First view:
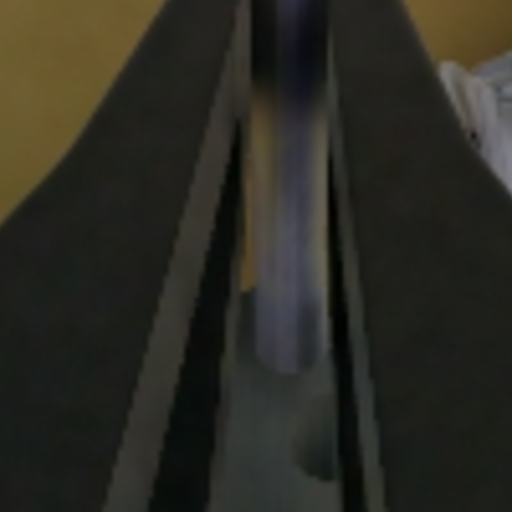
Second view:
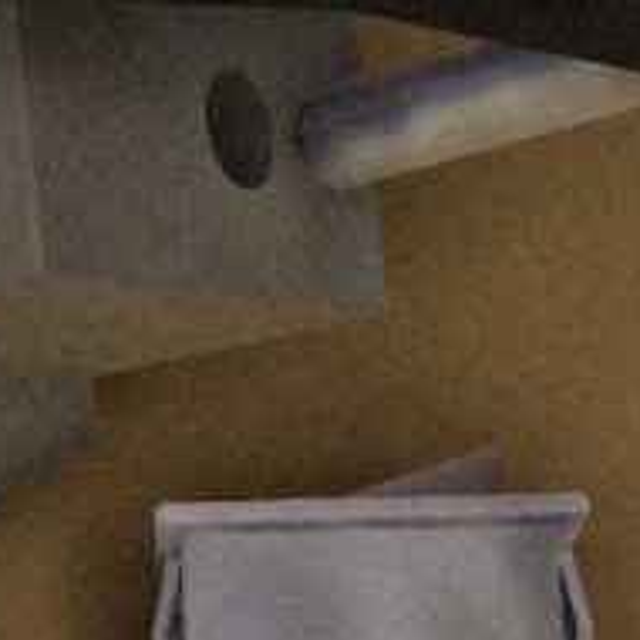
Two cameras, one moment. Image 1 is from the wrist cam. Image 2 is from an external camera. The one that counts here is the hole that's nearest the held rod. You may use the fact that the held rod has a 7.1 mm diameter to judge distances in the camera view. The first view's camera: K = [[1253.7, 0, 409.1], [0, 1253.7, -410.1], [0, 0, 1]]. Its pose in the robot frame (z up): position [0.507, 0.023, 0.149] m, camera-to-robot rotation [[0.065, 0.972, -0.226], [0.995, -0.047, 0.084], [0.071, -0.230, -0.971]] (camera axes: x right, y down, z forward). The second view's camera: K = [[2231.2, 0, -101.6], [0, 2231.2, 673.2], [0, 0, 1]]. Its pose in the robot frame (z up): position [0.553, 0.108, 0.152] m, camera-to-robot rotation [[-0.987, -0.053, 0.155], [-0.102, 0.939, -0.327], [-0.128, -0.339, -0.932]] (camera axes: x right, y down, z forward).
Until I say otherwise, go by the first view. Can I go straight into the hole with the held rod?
No. Shift the held rod 4.0 mm to the right and 8.5 mm toward the viewer. Then guide it straight in.
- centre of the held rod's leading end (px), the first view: (292, 346)
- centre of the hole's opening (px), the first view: (333, 435)
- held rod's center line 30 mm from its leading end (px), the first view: (291, 93)
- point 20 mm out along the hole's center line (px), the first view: (339, 267)
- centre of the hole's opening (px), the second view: (240, 129)
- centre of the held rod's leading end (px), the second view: (318, 141)
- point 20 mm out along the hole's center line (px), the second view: (517, 47)
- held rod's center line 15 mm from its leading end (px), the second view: (517, 83)
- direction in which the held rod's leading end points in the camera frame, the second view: [-0.75, 0.10, 0.65]
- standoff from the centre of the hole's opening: 0.4 mm
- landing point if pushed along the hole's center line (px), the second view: (312, 143)
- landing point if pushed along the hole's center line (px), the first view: (292, 350)
